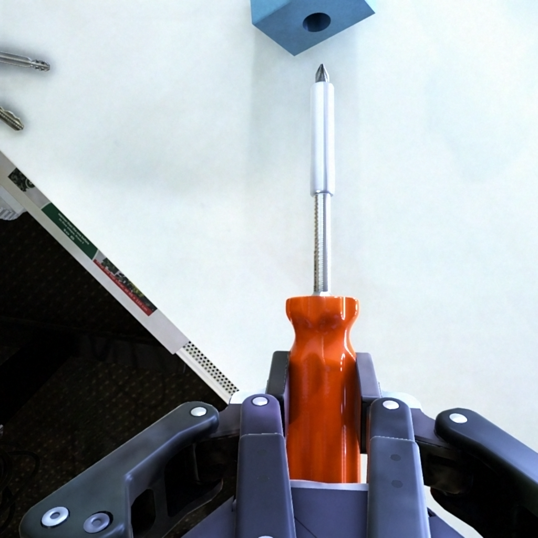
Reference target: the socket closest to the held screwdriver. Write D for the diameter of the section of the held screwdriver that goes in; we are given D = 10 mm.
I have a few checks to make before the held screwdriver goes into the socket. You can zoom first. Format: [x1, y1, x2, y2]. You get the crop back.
[220, 0, 380, 160]
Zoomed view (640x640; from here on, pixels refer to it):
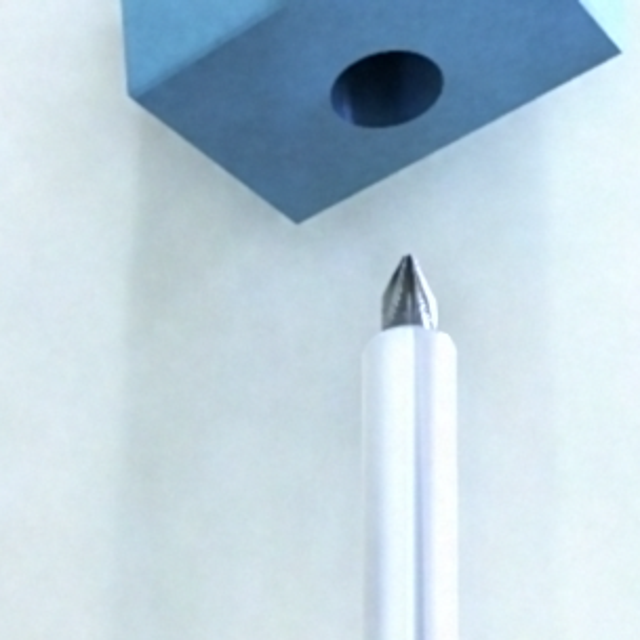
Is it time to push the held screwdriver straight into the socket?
Not yet. Tilt the held screwdriver's back end 5° right, pivoting on its leading end. Shift the held screwdriver 3.0 mm toward the camera. Then push it straight in.
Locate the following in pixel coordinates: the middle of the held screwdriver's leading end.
(408, 256)
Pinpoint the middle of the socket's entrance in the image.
(386, 90)
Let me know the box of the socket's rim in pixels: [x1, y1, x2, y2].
[330, 50, 443, 128]
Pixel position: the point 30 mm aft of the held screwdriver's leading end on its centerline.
(408, 513)
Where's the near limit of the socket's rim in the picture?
(382, 51)
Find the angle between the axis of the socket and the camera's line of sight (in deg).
54°
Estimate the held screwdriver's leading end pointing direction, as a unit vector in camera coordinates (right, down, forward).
[0.02, -0.99, 0.15]
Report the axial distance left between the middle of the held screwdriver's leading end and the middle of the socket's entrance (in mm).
18.1 mm
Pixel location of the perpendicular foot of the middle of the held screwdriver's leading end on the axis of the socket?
(400, 241)
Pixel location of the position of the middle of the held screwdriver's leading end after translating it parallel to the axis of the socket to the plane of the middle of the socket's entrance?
(394, 107)
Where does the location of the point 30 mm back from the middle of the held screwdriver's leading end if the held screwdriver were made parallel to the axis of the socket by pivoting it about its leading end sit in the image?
(432, 512)
